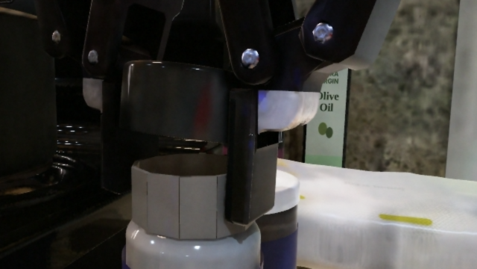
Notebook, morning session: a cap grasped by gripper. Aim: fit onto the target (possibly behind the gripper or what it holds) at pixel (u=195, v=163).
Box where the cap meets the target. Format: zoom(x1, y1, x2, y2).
zoom(40, 0, 270, 230)
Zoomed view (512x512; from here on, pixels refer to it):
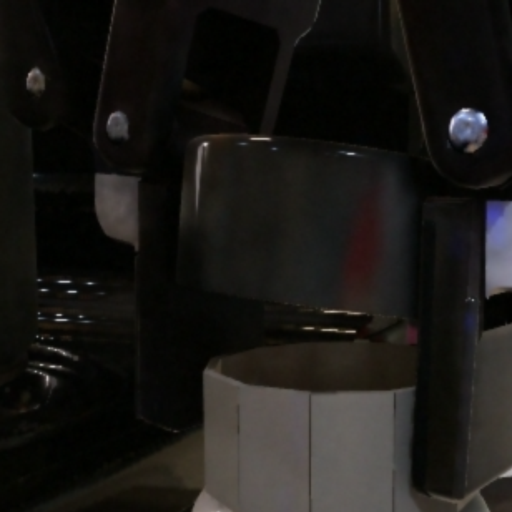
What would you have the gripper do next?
Swing the cap's top 5° left and 5° closer to the camera, pivoting on its leading end. Shift the cap 2 mm right and 3 mm closer to the camera. Then guide it straight on.
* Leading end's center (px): [334, 306]
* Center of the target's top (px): [345, 362]
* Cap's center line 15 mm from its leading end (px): [344, 203]
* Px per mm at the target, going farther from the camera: 1.4
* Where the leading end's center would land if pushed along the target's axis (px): [334, 359]
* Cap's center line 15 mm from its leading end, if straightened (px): [335, 202]
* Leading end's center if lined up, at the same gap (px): [345, 309]
